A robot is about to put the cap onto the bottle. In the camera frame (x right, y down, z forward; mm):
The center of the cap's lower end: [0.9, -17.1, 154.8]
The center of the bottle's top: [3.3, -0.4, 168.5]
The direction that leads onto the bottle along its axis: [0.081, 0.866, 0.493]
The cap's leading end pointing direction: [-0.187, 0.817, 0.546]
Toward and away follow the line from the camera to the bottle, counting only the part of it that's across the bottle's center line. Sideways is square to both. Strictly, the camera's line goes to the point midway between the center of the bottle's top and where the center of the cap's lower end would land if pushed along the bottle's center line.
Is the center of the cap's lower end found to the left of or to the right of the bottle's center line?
Left
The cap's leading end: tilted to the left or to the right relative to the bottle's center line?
Left
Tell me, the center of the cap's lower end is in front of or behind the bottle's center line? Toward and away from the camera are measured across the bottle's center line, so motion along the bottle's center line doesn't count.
In front
